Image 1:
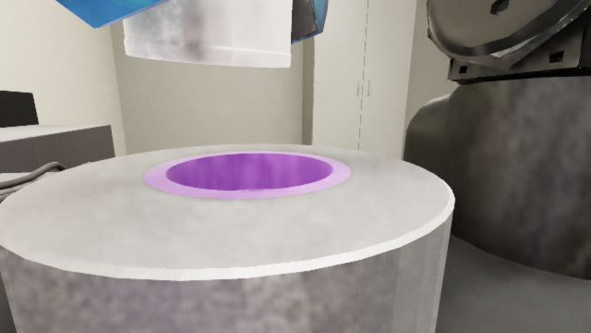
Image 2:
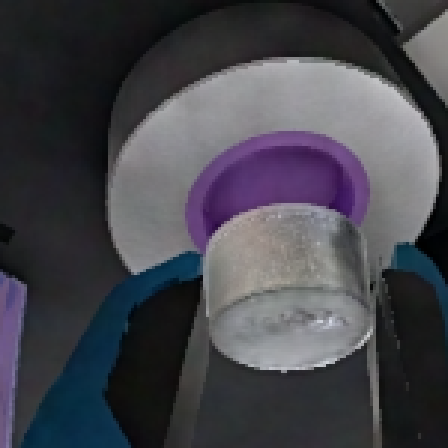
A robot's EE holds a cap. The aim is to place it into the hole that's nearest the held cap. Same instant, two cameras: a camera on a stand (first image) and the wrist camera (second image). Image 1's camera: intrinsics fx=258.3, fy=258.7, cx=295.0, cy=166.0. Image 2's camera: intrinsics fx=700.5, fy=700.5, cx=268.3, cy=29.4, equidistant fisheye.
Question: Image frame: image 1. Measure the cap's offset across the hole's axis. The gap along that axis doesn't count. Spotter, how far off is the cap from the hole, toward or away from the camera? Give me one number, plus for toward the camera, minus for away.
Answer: -3 mm
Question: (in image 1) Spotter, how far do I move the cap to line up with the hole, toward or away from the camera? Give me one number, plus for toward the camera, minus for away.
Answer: +3 mm
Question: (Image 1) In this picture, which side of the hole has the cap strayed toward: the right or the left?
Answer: It has strayed toward the left.
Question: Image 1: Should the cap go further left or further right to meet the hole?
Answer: right
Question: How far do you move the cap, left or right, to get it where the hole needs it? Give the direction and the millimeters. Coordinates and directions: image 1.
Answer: 9 mm right
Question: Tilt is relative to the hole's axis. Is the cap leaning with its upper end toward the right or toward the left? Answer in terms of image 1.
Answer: Its upper end is leaning toward the right.
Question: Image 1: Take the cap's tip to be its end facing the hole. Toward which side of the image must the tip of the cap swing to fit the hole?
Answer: Right
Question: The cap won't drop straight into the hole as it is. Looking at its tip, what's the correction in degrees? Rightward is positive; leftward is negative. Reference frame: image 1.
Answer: +2°
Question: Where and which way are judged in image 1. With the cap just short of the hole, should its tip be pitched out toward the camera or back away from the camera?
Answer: Out toward the camera
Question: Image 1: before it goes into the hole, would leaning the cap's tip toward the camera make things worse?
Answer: no
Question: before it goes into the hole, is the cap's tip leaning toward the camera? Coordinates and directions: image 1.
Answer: no
